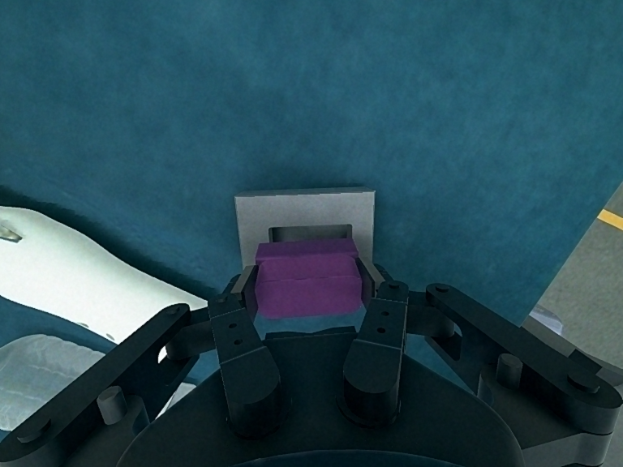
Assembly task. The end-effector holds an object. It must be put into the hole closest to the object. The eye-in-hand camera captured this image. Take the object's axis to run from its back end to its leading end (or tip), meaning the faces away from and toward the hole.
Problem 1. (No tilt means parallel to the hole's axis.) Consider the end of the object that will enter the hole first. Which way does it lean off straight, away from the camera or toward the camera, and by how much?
Toward the camera, 12°
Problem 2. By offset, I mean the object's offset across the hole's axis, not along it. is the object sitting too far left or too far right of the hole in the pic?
too far left
